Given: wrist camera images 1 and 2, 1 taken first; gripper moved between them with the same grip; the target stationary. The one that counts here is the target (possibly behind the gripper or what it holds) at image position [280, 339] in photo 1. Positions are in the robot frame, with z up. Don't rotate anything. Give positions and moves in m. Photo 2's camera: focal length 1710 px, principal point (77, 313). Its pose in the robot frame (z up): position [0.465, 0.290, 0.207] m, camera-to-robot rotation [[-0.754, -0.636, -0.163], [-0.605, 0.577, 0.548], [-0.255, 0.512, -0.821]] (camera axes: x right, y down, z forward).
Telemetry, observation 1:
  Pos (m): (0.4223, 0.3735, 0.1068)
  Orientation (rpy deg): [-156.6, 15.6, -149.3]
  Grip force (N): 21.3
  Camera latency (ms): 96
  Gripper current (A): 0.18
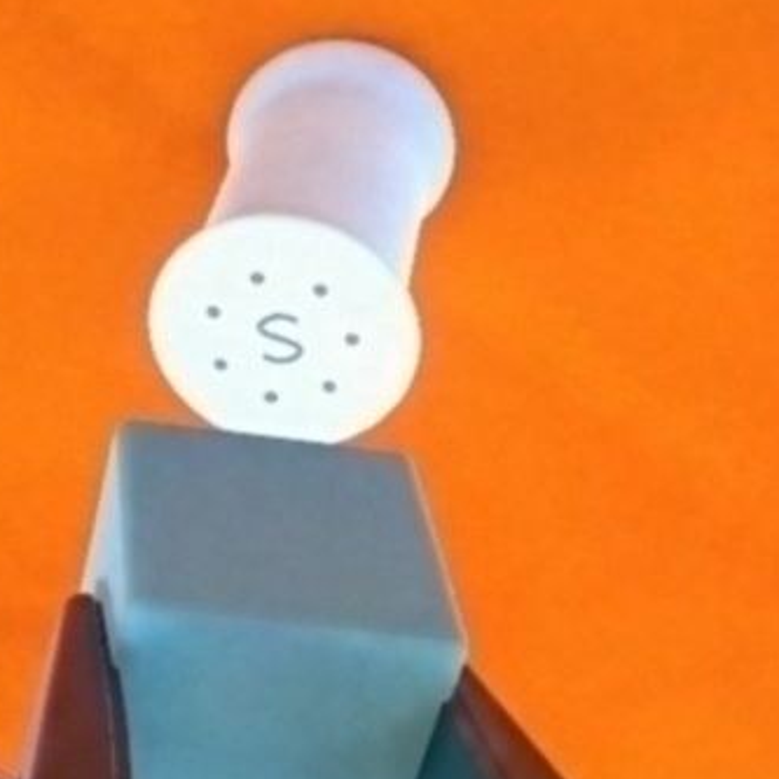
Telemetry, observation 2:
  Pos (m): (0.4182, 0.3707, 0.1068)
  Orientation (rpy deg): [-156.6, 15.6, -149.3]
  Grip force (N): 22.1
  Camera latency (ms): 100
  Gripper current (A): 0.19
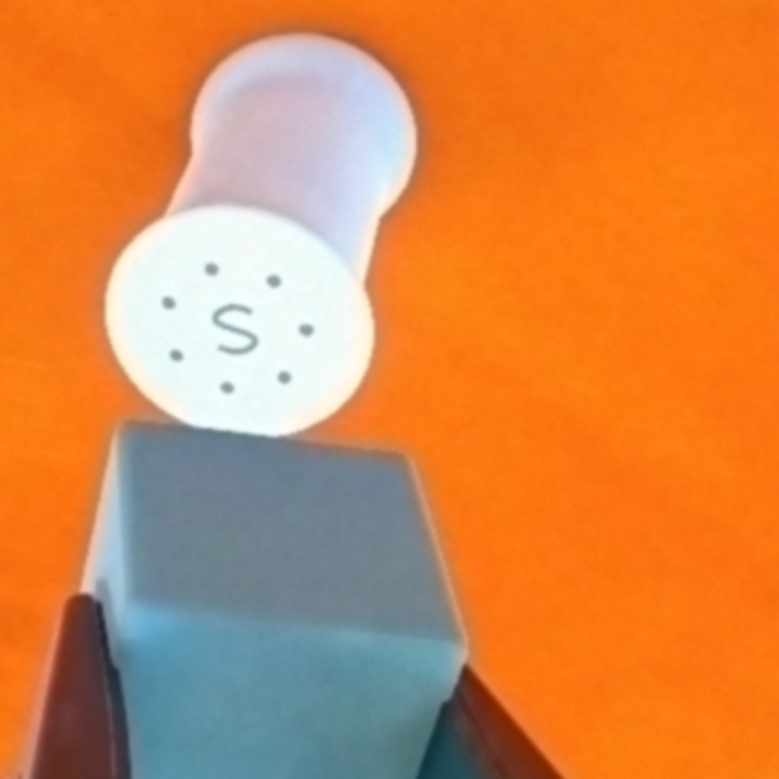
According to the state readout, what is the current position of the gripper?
(0.4182, 0.3707, 0.1068)

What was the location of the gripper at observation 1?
(0.4223, 0.3735, 0.1068)

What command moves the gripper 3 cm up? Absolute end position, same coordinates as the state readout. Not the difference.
(0.4182, 0.3707, 0.1368)

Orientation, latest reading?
[-156.6, 15.6, -149.3]
